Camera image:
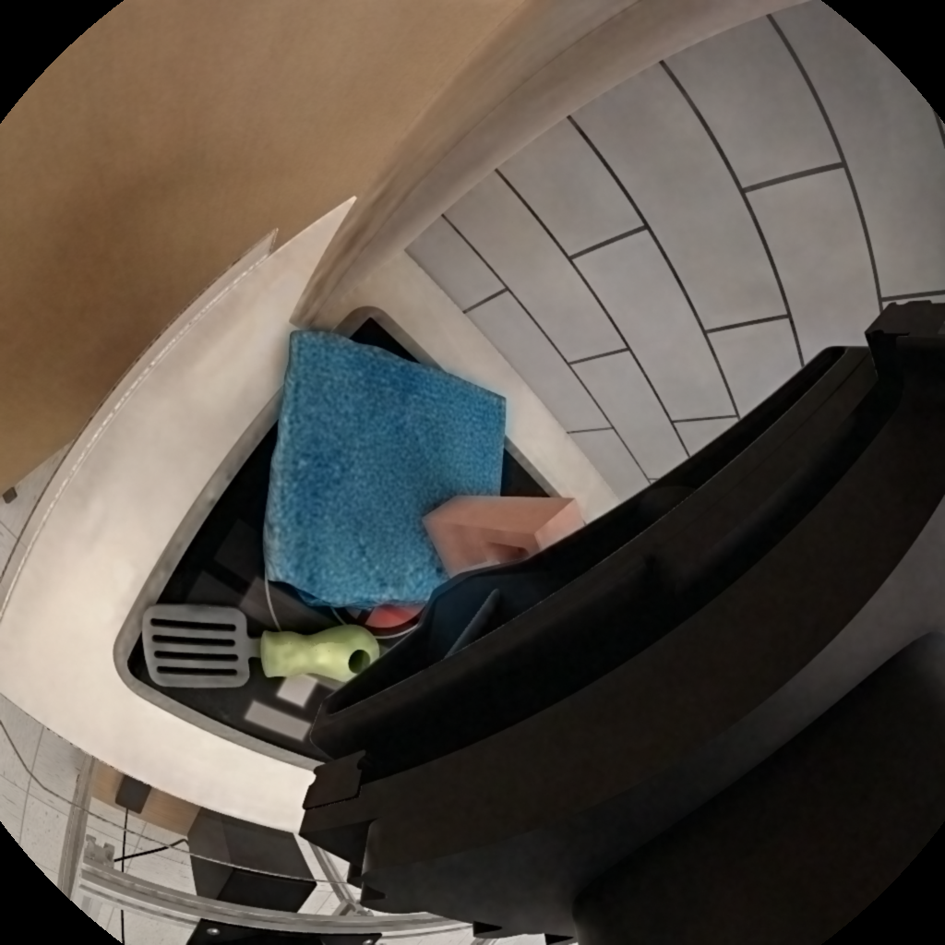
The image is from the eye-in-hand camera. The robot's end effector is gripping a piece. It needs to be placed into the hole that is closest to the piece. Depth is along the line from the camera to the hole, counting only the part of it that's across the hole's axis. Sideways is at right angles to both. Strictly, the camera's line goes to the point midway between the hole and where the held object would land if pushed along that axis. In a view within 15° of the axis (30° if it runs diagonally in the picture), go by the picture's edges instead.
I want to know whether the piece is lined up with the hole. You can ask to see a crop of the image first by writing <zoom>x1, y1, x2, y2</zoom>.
<zoom>400, 500, 570, 670</zoom>
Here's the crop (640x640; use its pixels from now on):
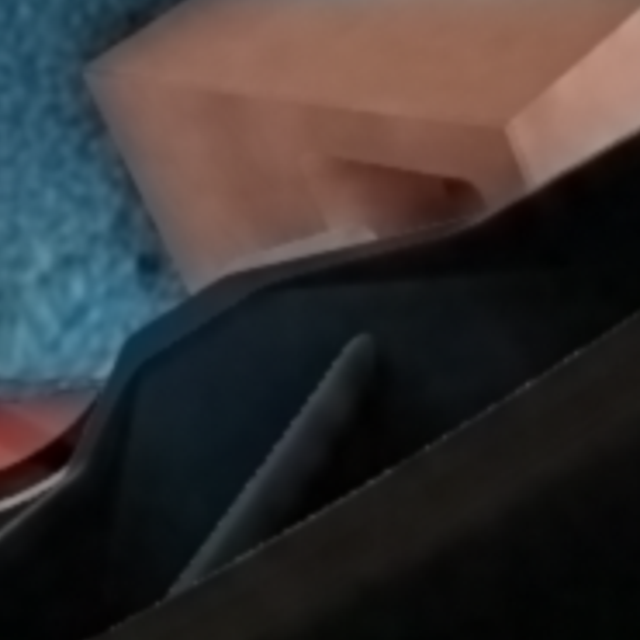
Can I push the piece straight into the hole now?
No. Tilt the piece's tail end 11 deg toward the top of the picture, pivoting on its leading end. Twist it 19 deg clockwise, as seen from its tail end. Then push it straight in.
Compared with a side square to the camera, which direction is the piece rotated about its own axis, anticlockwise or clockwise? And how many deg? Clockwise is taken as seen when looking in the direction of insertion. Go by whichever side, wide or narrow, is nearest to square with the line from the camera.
clockwise, 21 deg
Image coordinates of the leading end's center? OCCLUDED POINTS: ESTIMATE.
(384, 330)
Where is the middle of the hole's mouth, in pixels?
(429, 284)
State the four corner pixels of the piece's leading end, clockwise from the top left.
(234, 252), (362, 211), (548, 411), (402, 427)
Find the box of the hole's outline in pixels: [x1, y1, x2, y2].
[292, 149, 572, 422]
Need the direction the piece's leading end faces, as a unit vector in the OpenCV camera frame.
[0.58, -0.57, 0.58]
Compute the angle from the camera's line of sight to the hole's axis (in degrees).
62 deg
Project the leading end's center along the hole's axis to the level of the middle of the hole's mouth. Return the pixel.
(435, 286)
